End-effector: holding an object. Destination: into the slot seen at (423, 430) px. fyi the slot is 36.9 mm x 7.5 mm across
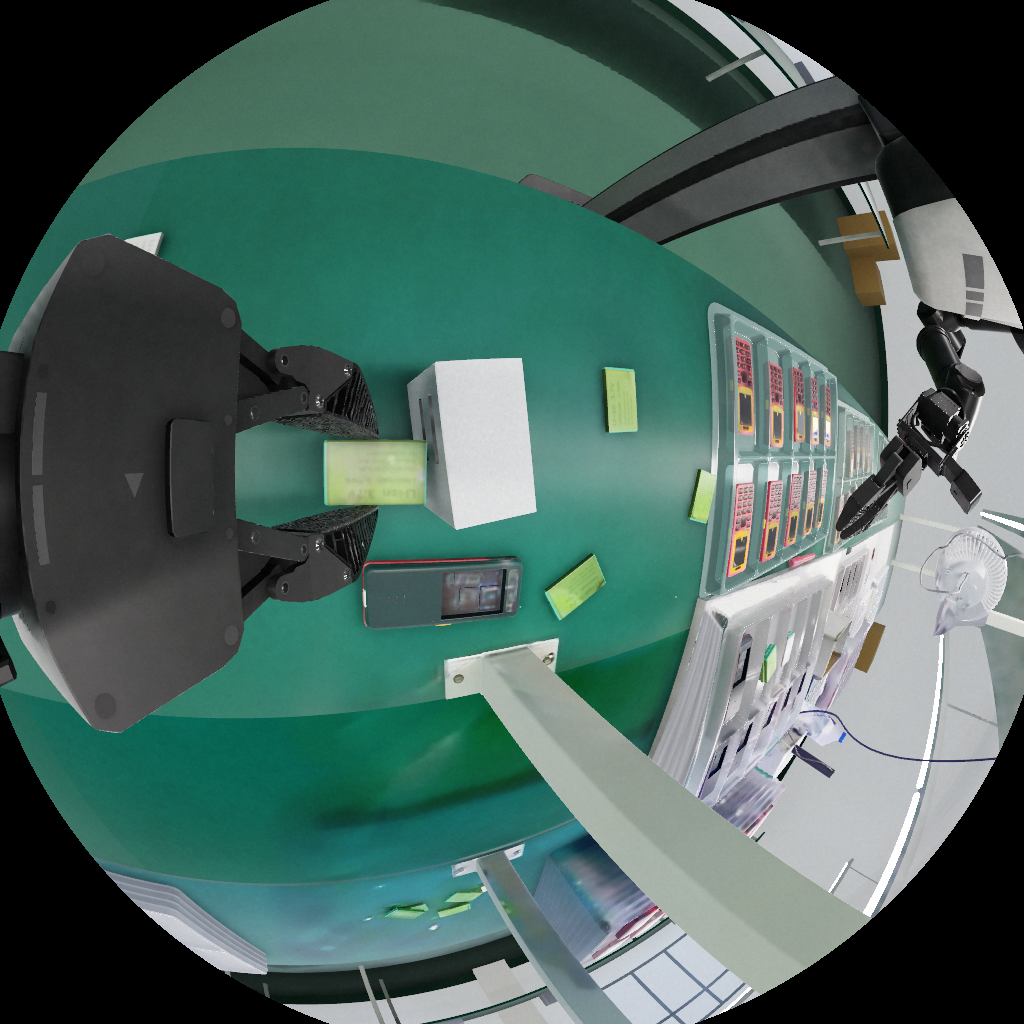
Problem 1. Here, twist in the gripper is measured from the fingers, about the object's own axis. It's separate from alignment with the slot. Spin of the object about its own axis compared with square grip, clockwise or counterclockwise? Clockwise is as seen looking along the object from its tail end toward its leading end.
Clockwise

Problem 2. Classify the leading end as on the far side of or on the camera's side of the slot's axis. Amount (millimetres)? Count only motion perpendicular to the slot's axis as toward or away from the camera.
Can't tell exactly from this view: probably between 20.0 mm to the camera's side and 9.0 mm to the camera's side. A closer look or another angle would help.

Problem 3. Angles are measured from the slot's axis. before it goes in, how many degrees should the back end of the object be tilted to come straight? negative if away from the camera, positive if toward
+7°

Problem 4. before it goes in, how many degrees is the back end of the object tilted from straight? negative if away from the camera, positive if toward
-7°
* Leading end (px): (426, 472)
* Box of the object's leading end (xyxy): [425, 440, 427, 504]
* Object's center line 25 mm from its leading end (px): (380, 472)
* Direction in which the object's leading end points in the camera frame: [0.95, -0.01, 0.32]
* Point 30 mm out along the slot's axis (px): (372, 438)
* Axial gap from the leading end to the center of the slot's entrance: 4.6 mm
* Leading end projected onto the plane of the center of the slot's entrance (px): (434, 470)
